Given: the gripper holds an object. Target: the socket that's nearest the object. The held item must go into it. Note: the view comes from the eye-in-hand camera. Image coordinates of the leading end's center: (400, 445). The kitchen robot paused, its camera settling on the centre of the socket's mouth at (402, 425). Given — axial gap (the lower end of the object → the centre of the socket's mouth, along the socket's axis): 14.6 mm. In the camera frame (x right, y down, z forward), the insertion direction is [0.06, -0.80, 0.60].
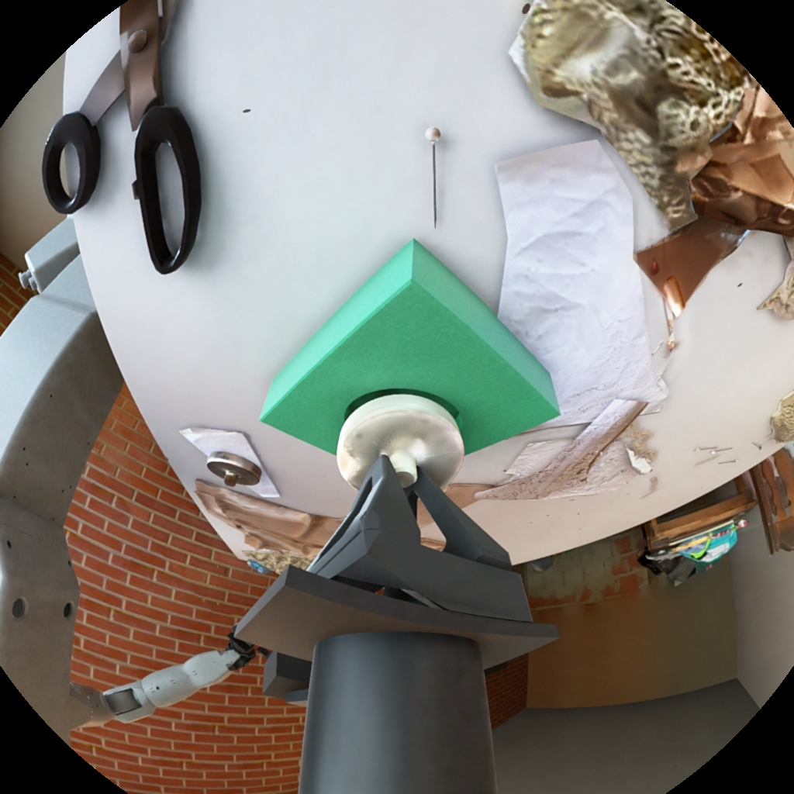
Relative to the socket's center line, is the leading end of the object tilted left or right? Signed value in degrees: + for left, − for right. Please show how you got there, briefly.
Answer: Leading end at (400, 445)
20 mm back along its center line: (401, 469)
If it were straight, that would be at (397, 478)
The difference has a component of 3.1 px right
At about 1.88 px/mm, that's 3.1 / 1.88 = 1.6 mm
Its tail end leans asin(1.6 / 20) = 5° that way, so its leading end points left
So: 5
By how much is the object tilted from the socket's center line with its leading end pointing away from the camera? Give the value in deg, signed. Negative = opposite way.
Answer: 23
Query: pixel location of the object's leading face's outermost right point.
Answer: (459, 446)
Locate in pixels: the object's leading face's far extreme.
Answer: (399, 488)
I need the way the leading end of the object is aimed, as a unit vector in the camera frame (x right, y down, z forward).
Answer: [-0.03, -0.50, 0.86]
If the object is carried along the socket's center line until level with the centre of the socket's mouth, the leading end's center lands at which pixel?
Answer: (401, 424)
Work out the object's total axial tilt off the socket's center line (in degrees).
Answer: 24°
